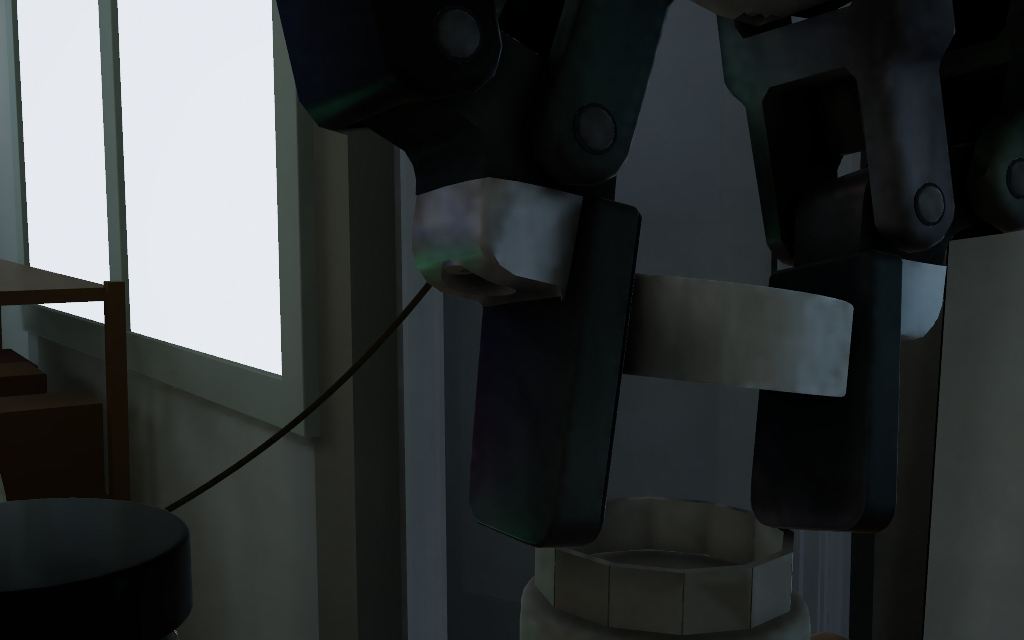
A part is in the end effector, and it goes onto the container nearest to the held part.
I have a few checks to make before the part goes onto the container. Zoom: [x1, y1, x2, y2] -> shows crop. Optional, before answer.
[370, 130, 880, 640]
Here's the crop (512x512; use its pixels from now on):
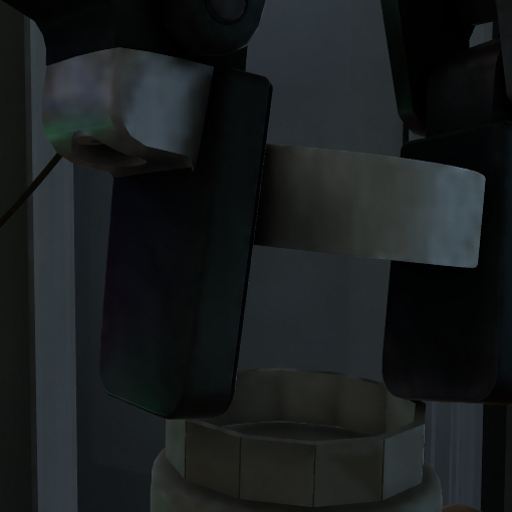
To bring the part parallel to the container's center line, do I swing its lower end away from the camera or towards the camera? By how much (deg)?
Away, 9°
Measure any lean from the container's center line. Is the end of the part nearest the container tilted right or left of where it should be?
left
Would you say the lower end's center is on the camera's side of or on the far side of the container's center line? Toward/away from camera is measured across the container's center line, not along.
Camera's side
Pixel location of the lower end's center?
(312, 250)
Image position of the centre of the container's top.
(295, 401)
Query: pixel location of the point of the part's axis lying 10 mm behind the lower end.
(320, 174)
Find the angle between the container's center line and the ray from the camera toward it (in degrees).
73°
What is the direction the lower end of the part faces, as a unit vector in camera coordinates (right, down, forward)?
[-0.11, 0.99, -0.03]
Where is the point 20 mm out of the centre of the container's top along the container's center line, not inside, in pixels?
(299, 260)
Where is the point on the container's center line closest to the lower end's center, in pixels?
(299, 241)
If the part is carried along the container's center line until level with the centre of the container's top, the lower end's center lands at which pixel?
(307, 418)
